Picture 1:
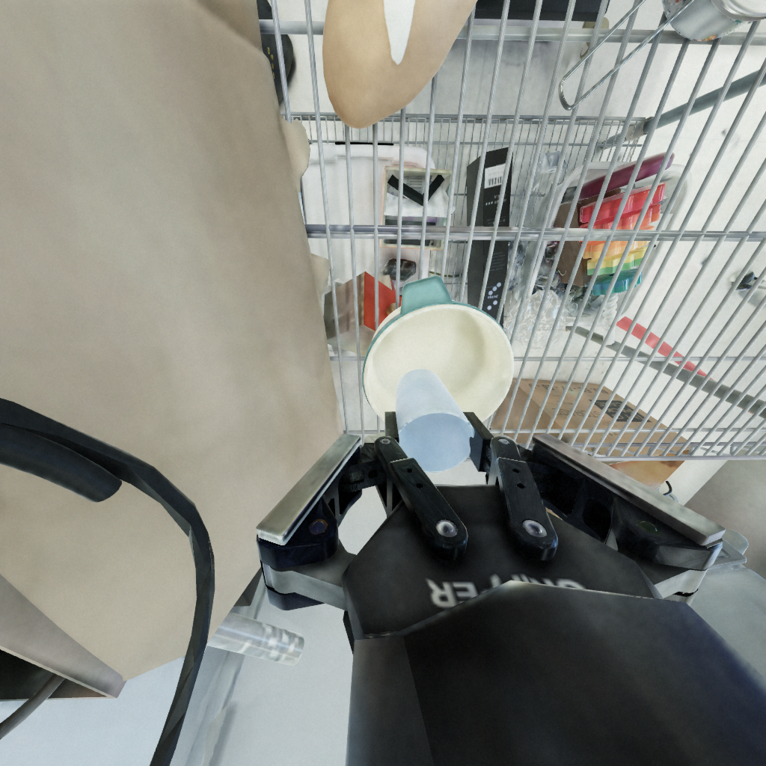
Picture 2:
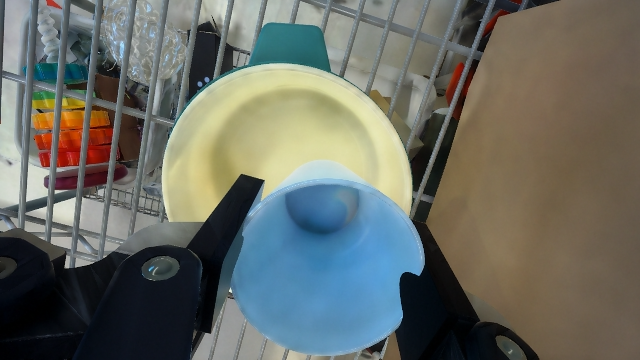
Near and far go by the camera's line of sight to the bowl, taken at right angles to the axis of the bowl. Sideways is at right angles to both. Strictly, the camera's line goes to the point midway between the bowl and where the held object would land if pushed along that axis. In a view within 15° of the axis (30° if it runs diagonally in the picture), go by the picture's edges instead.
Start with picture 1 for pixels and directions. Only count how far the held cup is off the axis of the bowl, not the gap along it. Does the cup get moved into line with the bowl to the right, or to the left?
right
